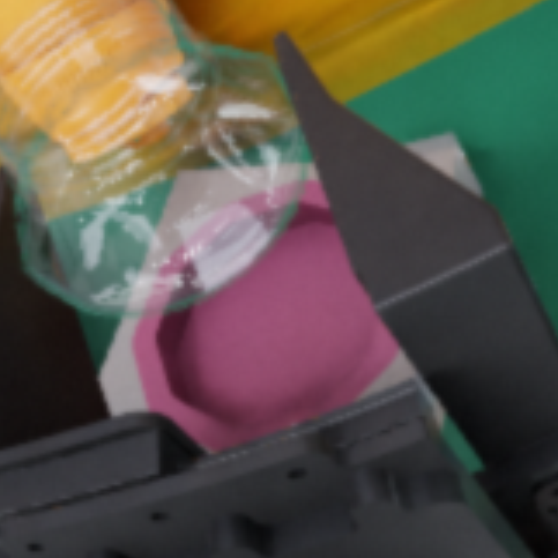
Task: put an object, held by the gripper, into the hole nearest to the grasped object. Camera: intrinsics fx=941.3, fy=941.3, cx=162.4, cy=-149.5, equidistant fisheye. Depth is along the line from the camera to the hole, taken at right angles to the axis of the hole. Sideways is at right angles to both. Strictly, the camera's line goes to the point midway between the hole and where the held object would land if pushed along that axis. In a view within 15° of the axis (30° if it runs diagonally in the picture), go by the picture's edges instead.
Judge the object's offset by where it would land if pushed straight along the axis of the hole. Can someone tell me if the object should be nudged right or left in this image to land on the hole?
It should be nudged left.
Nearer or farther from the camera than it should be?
nearer
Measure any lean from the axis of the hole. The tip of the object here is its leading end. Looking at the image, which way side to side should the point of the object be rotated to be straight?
Right
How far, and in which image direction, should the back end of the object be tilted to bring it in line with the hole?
3° to the left
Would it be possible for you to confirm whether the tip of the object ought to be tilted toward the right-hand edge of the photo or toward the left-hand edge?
It ought to be tilted toward the right-hand edge.
